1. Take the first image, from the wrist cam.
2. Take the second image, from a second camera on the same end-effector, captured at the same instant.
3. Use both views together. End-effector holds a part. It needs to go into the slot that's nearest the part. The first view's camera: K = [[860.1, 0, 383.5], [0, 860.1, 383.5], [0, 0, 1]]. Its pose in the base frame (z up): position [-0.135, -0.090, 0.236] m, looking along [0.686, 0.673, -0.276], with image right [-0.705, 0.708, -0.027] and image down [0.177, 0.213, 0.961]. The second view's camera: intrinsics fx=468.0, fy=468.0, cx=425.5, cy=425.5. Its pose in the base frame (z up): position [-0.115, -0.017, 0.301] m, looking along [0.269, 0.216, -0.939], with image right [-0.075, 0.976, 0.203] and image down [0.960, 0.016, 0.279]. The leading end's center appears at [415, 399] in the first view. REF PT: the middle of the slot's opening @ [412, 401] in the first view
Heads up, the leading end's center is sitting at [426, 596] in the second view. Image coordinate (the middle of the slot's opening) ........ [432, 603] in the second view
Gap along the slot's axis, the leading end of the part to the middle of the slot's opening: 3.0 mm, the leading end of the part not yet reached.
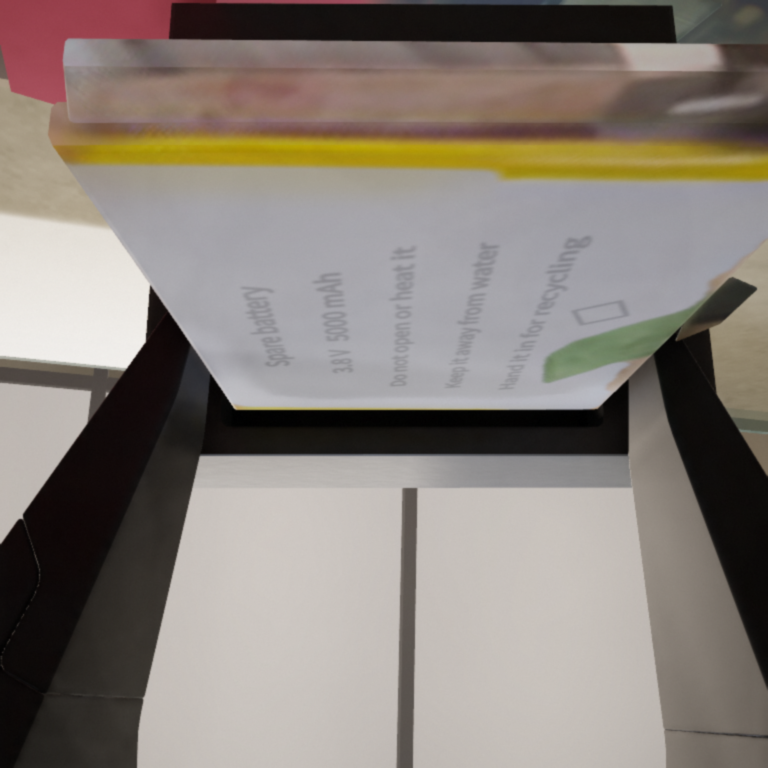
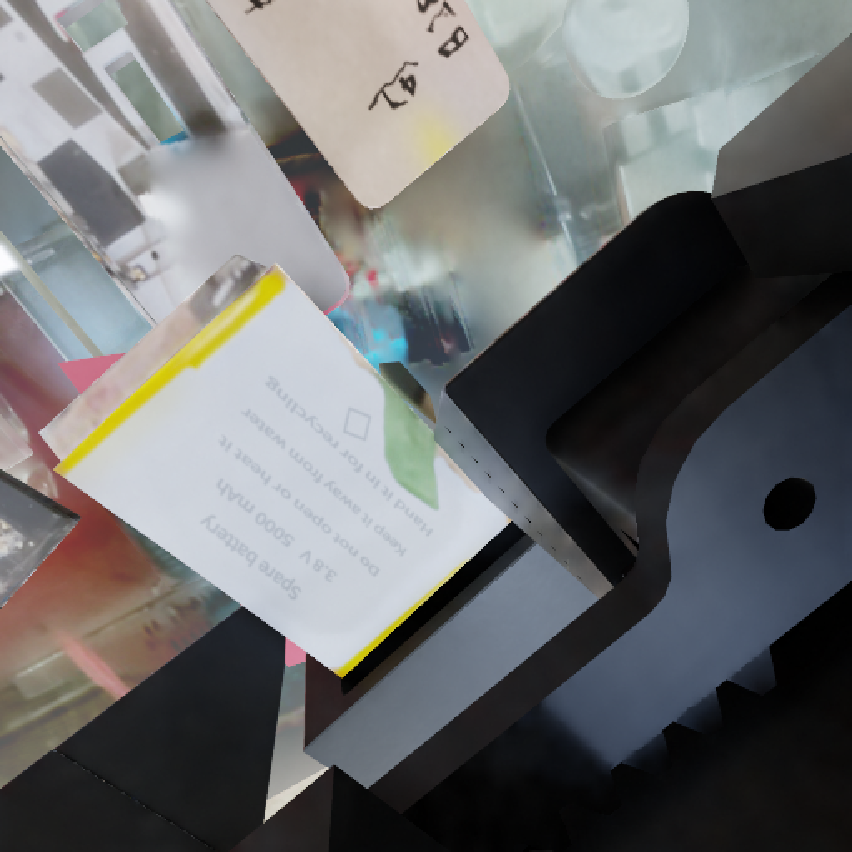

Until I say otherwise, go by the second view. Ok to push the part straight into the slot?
Yes. It's lined up and straight, so slide it straight in.
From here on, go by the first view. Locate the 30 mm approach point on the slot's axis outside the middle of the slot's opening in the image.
[421, 345]
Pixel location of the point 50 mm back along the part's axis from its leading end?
[430, 284]
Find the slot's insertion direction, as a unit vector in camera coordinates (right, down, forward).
[-0.01, 0.28, 0.96]
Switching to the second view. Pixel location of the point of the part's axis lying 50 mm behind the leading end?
[285, 471]
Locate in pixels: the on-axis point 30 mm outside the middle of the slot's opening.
[355, 532]
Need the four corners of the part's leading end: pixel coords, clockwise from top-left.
[344, 665], [506, 517], [513, 525], [345, 677]
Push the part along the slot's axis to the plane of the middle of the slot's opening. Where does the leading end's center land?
[434, 603]
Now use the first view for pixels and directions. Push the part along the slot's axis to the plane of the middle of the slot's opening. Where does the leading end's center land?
[414, 403]
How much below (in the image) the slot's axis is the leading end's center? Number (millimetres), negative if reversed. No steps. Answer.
0.4
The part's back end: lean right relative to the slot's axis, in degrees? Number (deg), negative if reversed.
-1
